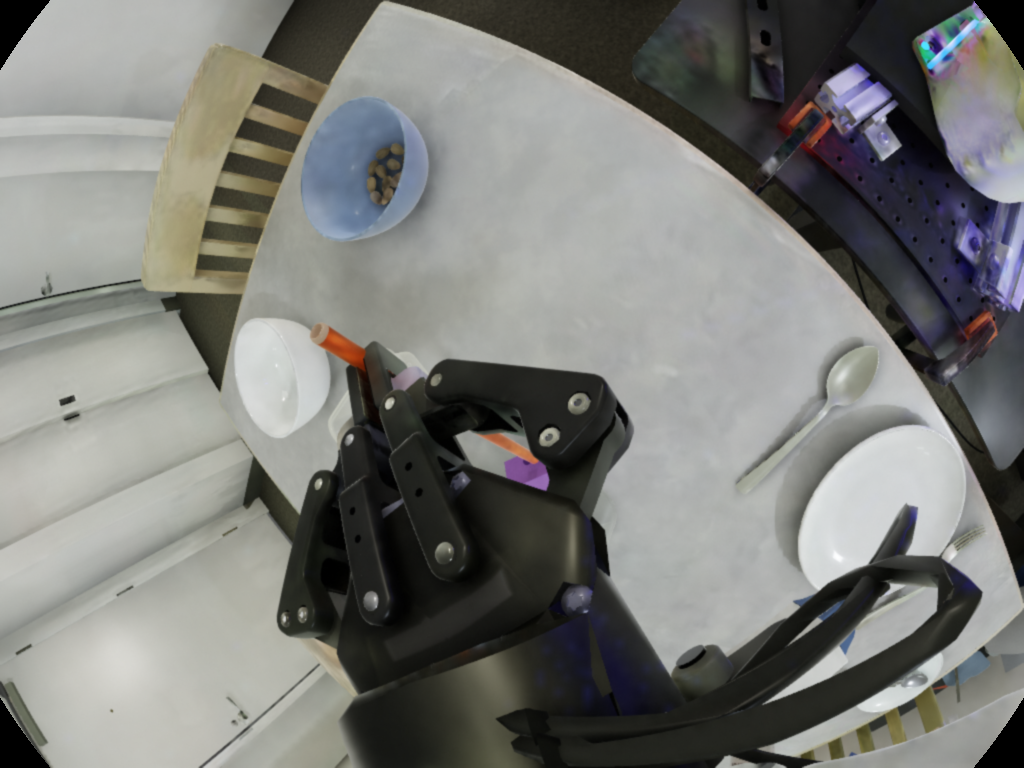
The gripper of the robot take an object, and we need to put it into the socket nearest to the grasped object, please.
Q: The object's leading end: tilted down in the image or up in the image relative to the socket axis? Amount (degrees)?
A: 1° up
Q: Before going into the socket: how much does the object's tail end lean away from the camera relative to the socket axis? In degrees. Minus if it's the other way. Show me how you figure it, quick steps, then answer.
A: If it were straight, the object would be seen about 39° from end-on
It's seen about 23° from end-on
Its tail end leans 39 - 23 = 16° towards the camera, so its leading end points away from the camera
Final answer: -16
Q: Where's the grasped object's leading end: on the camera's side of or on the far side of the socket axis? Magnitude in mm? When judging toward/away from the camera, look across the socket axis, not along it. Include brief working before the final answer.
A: Leading end at [534, 459], socket at [527, 460]
Gap along the axis ≈ 10.6 mm
Pushed straight in, it lands at [541, 463]
Its miss has a component of 13.5 px towards the camera
Scale that way ≈ 0.92 px/mm
Offset = 13.5 / 0.92 = 14.7 mm
Final answer: 14.7 mm to the camera's side
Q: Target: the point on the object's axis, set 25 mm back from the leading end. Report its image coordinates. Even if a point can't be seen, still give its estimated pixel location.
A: [523, 452]
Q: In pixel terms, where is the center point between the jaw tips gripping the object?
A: [376, 366]
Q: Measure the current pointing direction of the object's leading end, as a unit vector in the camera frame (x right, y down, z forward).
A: [0.39, 0.35, 0.85]
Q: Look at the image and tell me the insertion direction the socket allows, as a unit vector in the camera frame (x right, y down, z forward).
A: [0.58, 0.45, 0.68]
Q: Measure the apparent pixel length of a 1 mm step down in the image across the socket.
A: 1.2
